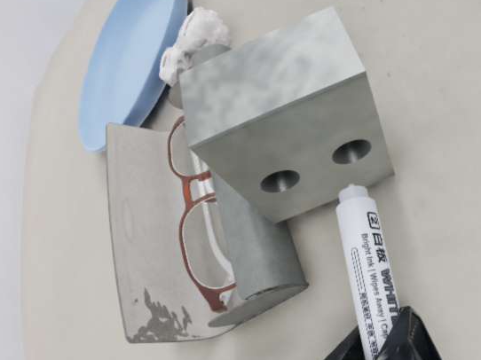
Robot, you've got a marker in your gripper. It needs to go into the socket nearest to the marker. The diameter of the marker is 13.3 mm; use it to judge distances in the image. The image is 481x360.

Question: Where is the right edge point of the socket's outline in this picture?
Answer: (371, 144)

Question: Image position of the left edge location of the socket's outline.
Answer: (332, 159)

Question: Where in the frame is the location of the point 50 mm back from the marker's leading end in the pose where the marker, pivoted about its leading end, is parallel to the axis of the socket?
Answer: (404, 321)

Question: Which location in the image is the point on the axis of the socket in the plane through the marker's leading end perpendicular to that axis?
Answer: (362, 179)

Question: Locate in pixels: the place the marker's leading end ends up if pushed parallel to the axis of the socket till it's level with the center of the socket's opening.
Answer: (340, 157)

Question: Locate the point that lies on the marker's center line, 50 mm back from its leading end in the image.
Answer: (381, 328)

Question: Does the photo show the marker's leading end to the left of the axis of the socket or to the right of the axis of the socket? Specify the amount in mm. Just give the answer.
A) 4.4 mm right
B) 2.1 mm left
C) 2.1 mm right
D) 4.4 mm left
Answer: D

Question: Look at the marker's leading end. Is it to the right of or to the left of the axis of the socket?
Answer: Left

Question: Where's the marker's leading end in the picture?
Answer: (350, 184)

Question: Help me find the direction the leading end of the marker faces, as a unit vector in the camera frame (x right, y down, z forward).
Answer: [-0.18, -0.84, 0.52]

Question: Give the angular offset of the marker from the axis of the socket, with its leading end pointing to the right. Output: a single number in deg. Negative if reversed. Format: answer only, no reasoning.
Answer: 8

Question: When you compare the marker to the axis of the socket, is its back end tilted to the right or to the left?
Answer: Left

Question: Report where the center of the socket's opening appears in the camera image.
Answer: (351, 152)
